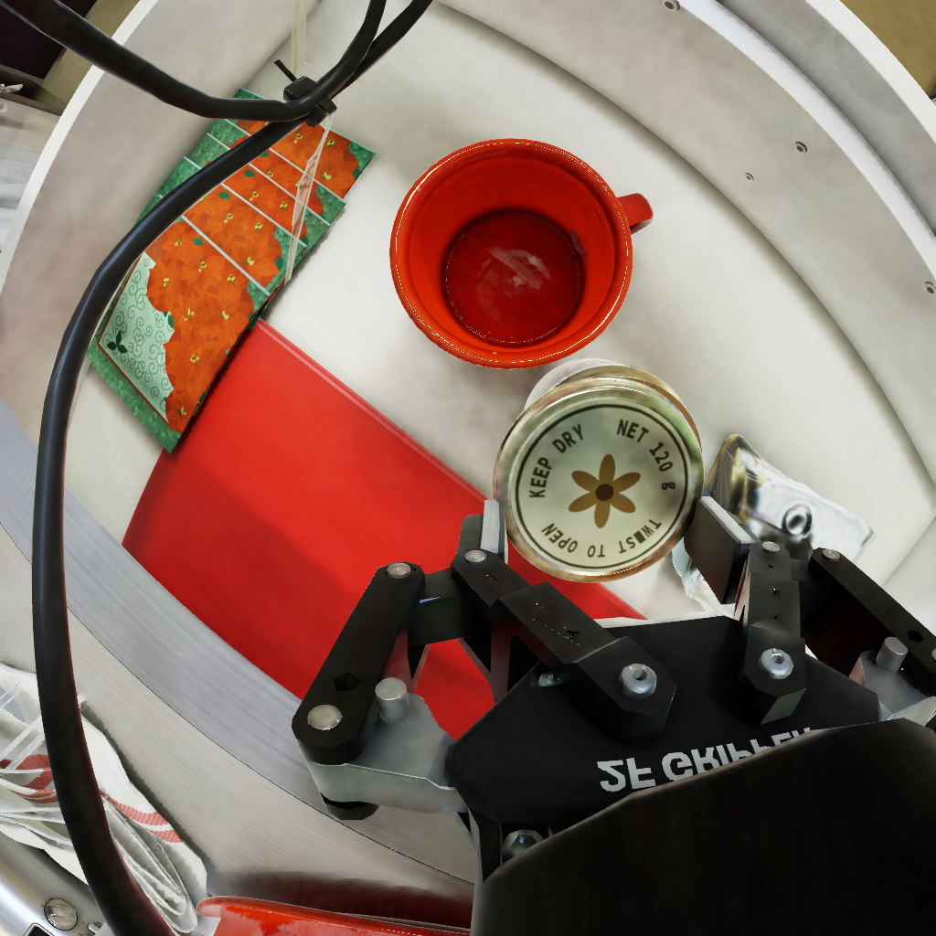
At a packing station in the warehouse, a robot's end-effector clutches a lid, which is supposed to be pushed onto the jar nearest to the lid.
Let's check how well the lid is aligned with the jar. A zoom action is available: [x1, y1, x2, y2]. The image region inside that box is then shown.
[410, 250, 800, 640]
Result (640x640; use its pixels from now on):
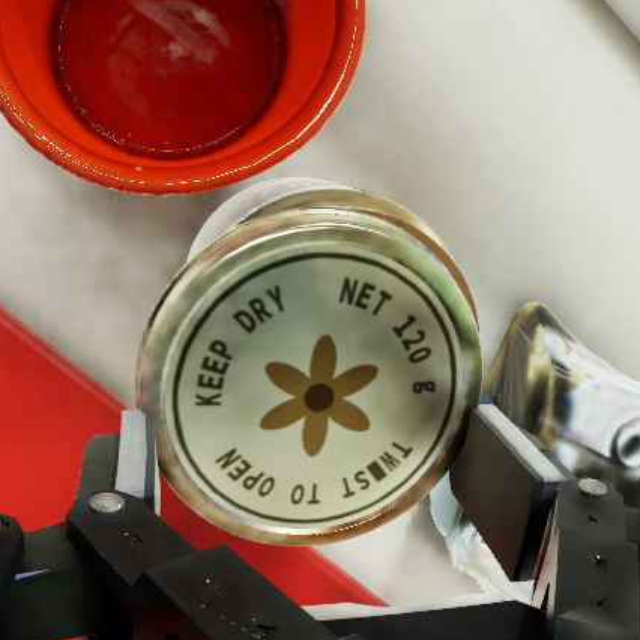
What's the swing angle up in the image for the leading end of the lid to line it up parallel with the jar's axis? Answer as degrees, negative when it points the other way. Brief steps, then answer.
Leading end at (311, 382)
10 mm back along its center line: (321, 401)
If it were straight, that would be at (319, 397)
The difference has a component of 4.1 px down in the image
At about 4.84 px/mm, that's 4.1 / 4.84 = 0.8 mm
Its back end leans asin(0.8 / 10) = 5° that way, so its leading end points up in the image
=> -5
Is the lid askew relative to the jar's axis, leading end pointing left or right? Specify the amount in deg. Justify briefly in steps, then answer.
Leading end at (311, 382)
10 mm back along its center line: (321, 401)
If it were straight, that would be at (319, 397)
The difference has a component of 2.0 px right
At about 4.92 px/mm, that's 2.0 / 4.92 = 0.4 mm
Its back end leans asin(0.4 / 10) = 2° that way, so its leading end points left
=> 2 deg left
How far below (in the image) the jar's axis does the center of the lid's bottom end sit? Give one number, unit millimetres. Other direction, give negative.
1.7
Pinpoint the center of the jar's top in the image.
(345, 355)
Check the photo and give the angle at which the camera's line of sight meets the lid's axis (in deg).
25
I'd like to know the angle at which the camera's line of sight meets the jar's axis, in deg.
19
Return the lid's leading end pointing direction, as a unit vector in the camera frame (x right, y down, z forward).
[0.06, -0.35, 0.94]
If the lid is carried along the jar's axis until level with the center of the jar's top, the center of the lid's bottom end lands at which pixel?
(299, 360)
